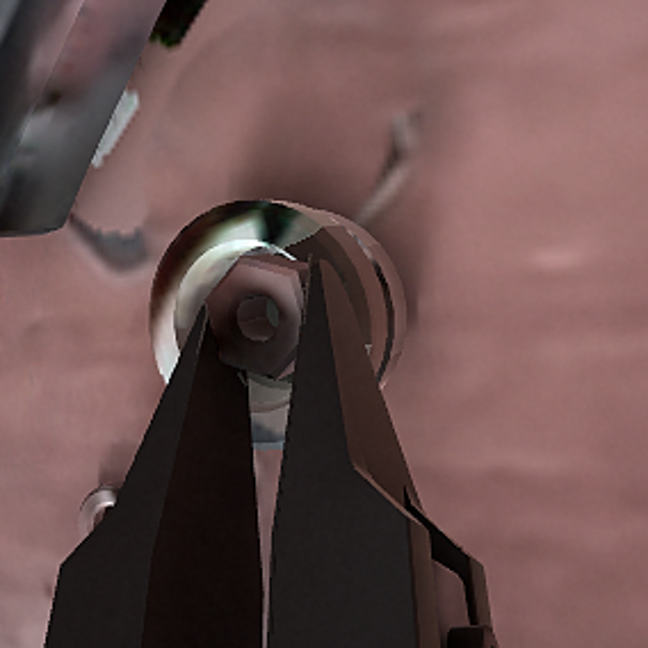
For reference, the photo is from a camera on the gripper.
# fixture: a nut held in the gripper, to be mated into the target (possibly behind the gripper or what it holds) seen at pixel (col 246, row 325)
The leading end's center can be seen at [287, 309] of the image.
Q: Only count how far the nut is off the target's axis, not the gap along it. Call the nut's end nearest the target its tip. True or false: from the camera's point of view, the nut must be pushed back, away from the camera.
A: True
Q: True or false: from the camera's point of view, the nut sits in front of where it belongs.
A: True
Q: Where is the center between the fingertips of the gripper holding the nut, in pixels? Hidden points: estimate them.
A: [265, 271]
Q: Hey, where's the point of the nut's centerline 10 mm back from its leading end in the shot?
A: [254, 318]
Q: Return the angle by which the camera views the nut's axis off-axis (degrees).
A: 25
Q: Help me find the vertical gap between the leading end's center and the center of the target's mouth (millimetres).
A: 5.4
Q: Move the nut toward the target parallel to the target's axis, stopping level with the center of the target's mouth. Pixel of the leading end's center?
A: [303, 304]
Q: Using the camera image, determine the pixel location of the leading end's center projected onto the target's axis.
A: [229, 331]
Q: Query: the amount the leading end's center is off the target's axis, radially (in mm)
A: 10.0
